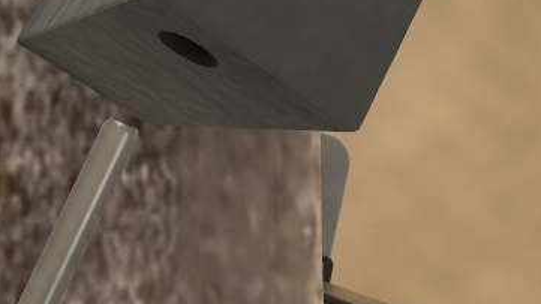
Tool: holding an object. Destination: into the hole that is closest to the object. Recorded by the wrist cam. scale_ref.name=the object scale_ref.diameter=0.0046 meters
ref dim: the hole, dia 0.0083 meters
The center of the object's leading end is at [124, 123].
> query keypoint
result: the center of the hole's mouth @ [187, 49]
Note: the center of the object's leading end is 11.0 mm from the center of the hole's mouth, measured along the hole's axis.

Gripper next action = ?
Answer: Tilt the object's tail end 3° left and 13° closer to the camera, pivoting on its leading end. Shift the object 0.24 cm right and 0.28 cm closer to the camera. Then slide it straight in.

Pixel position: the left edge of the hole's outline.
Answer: [157, 32]

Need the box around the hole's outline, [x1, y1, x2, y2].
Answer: [157, 30, 218, 67]

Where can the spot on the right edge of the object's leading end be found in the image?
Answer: [141, 131]

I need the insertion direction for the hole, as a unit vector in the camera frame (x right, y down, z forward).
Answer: [0.46, -0.87, 0.18]

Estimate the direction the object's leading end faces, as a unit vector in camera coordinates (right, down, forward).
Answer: [0.43, -0.90, -0.05]

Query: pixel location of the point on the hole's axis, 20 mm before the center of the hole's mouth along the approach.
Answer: [107, 197]

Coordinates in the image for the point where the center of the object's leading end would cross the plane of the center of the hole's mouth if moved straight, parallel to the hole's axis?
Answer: [167, 45]
